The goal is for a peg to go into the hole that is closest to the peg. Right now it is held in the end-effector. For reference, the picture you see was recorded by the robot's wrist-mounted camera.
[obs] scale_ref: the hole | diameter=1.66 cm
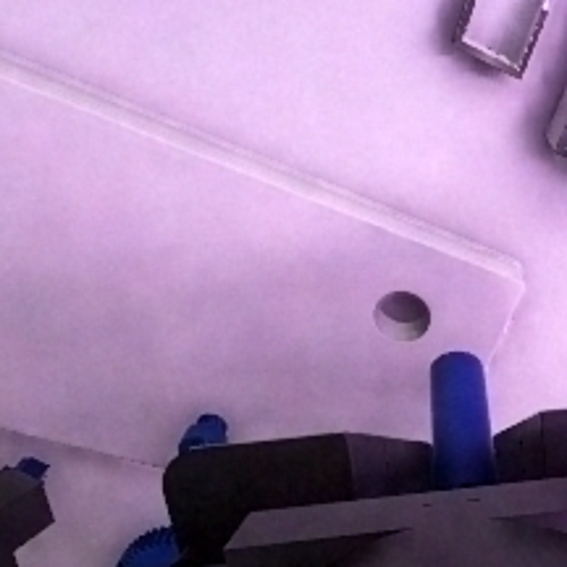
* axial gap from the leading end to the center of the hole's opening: 18.8 mm
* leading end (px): x=456, y=371
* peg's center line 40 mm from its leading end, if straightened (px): x=460, y=452

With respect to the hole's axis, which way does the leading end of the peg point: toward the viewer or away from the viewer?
toward

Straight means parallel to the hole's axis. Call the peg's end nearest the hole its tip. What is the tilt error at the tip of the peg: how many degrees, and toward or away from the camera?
12° toward the camera
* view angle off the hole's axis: 26°
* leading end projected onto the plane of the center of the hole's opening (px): x=455, y=341

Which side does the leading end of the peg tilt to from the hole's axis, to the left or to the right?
left
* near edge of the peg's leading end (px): x=458, y=349
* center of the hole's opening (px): x=402, y=317
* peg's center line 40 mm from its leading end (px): x=464, y=476

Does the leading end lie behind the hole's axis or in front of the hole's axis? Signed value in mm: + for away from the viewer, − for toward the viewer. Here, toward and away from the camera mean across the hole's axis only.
7.2

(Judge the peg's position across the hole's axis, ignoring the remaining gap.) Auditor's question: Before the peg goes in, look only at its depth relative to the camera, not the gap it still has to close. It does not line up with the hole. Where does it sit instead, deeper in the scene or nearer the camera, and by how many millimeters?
Deeper in the scene, 7.2 mm
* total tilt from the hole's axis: 12°
